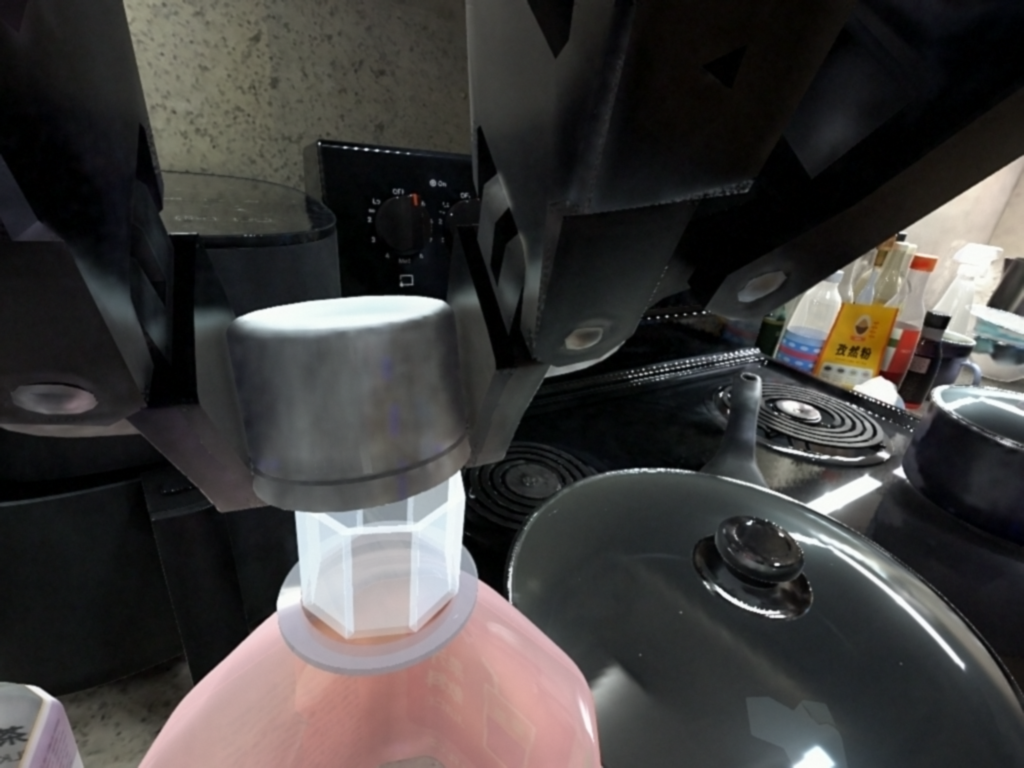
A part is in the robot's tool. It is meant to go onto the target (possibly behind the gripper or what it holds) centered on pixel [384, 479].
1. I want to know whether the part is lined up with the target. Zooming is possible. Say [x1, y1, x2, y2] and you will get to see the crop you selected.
[210, 200, 620, 610]
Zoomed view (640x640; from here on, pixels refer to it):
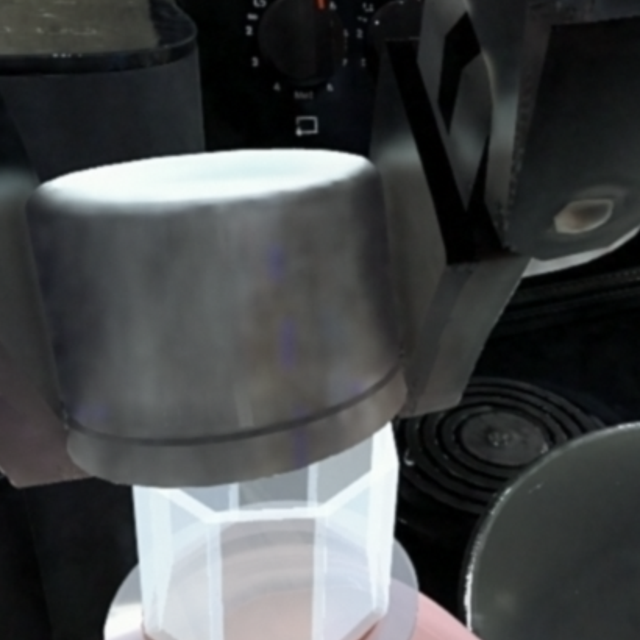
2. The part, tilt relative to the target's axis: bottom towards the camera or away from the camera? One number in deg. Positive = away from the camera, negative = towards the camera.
-8
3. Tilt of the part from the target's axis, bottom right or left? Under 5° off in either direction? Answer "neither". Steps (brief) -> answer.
Bottom at x=246, y=407
20 mm back along its center line: x=217, y=207
If it were straight, that would be at x=243, y=215
The difference has a component of 26.5 px left
At about 11.68 px/mm, that's 26.5 / 11.68 = 2.3 mm
Its top leans asin(2.3 / 20) = 7° that way, so its bottom points right
=> right
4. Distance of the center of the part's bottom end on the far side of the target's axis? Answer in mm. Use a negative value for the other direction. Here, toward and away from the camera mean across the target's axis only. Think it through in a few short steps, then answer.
Bottom at x=246, y=407, target at x=272, y=436
Gap along the axis ≈ 3.9 mm
Pushed straight on, it lands at x=247, y=440
Its miss has a component of 2.9 px towards the camera
Scale that way ≈ 5.8 px/mm
Offset = 2.9 / 5.8 = 0.5 mm
=> -0.5
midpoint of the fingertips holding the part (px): x=240, y=358
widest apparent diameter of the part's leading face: 344 px
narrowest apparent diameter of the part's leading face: 137 px
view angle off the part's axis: 66°
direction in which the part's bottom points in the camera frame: [0.05, 0.95, 0.30]
